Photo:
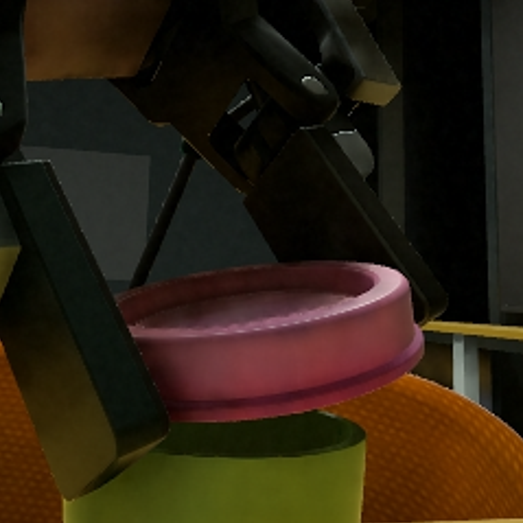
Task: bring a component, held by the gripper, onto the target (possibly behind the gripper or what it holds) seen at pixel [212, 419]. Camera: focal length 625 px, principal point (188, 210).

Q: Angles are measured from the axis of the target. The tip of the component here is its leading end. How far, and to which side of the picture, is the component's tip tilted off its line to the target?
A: 9° to the right
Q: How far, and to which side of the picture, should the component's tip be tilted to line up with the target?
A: 9° to the left
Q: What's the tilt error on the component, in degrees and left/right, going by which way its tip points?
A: 9° right
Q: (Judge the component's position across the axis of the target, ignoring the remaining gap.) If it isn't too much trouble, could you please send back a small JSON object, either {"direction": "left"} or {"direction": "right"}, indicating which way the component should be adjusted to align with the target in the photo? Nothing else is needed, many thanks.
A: {"direction": "left"}
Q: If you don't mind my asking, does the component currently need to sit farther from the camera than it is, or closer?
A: farther
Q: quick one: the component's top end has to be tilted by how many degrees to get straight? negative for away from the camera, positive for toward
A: -12°
